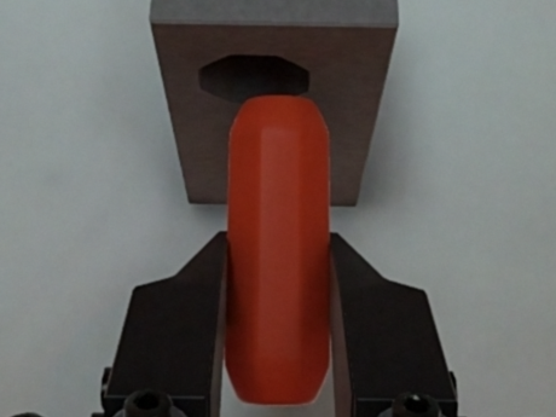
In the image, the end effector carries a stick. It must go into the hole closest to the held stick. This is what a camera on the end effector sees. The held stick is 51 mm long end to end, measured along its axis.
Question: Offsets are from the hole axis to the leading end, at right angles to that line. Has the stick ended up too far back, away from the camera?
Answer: No
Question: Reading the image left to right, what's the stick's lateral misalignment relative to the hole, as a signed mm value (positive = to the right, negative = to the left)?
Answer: +4.8 mm
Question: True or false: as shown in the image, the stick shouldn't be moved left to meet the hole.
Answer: False
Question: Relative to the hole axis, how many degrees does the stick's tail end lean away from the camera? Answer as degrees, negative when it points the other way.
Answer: 12.4
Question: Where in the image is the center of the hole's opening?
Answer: (254,80)
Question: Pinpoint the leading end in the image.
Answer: (279,101)
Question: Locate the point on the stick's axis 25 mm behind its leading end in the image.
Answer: (278,242)
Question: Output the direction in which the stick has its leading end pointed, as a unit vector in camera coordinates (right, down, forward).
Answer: [0.01, -0.95, 0.32]
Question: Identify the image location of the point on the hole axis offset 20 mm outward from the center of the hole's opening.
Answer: (251,180)
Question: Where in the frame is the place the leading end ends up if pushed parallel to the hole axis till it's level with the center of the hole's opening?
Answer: (280,66)
